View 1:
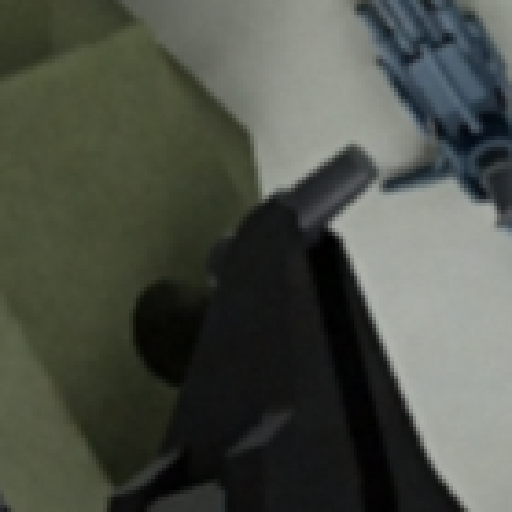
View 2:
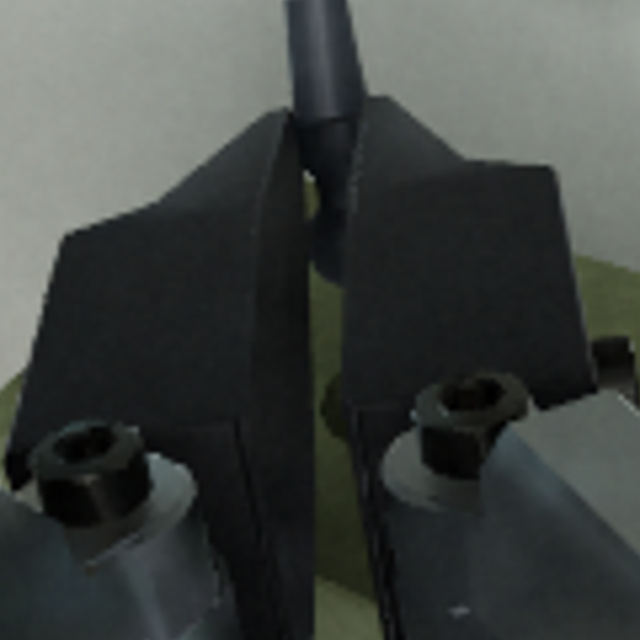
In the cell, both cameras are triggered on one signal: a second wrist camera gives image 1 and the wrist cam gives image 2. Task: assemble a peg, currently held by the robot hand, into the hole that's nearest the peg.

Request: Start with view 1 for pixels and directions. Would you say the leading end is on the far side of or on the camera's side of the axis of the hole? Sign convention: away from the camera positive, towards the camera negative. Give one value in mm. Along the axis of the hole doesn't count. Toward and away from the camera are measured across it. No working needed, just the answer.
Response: 2

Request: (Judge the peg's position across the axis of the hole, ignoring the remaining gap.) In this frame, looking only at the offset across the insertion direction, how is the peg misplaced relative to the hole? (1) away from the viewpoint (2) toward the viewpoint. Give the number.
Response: 1

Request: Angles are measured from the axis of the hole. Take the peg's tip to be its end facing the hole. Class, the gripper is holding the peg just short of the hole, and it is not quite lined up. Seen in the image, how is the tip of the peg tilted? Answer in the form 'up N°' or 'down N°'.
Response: down 13.7°

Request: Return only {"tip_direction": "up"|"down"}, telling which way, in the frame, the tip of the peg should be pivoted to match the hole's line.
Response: {"tip_direction": "up"}

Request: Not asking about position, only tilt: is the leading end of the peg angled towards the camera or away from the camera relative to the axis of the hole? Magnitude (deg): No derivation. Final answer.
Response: 21.1° towards

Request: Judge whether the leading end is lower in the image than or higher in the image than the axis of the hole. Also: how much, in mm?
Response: 4 mm higher

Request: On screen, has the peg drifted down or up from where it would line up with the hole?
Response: Up
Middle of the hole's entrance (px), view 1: x=180, y=332
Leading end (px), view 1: x=214, y=282
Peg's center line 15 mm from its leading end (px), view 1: x=310, y=206
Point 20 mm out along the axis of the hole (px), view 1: x=288, y=290
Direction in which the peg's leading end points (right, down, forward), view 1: [-0.71, 0.65, 0.27]
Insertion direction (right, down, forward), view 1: [-0.62, 0.44, 0.65]
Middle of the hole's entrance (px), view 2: x=402, y=389
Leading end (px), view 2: x=358, y=288
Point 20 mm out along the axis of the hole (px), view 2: x=323, y=181
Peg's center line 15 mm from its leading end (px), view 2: x=329, y=96
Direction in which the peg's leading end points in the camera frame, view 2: [0.15, 0.96, 0.22]
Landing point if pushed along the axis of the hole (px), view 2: x=386, y=361
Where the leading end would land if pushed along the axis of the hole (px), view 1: x=176, y=298
